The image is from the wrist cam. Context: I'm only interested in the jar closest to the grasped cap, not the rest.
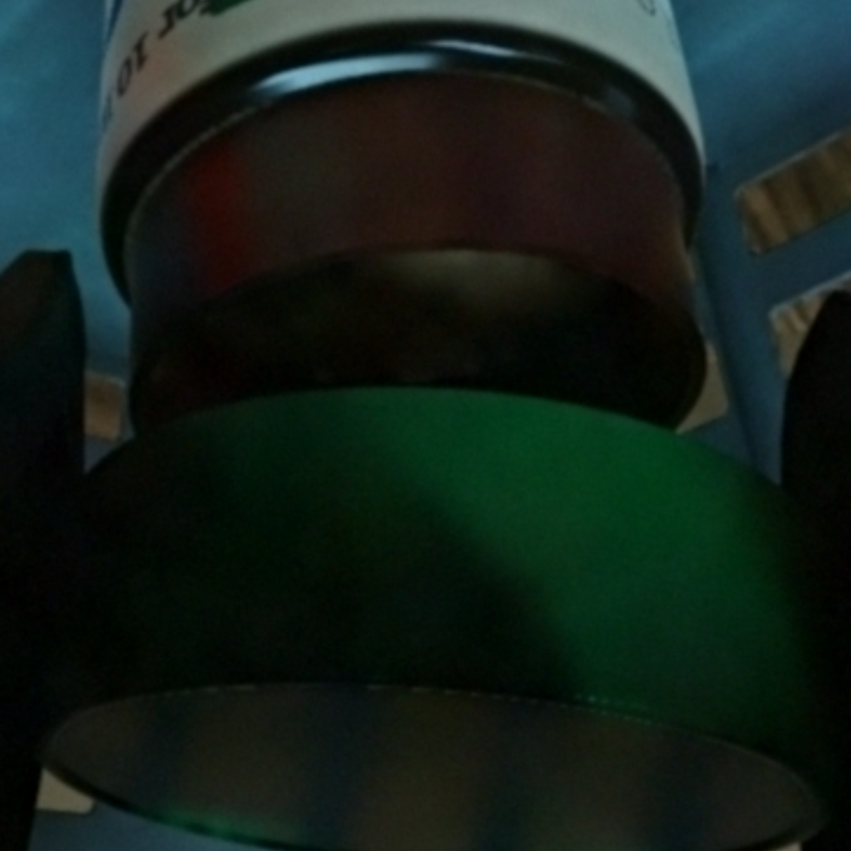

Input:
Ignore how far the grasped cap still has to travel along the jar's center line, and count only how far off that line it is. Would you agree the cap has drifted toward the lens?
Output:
Yes
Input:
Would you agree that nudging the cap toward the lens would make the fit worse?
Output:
Yes
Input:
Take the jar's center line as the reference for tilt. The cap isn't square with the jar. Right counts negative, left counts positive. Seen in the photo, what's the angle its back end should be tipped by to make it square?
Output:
-8.1°
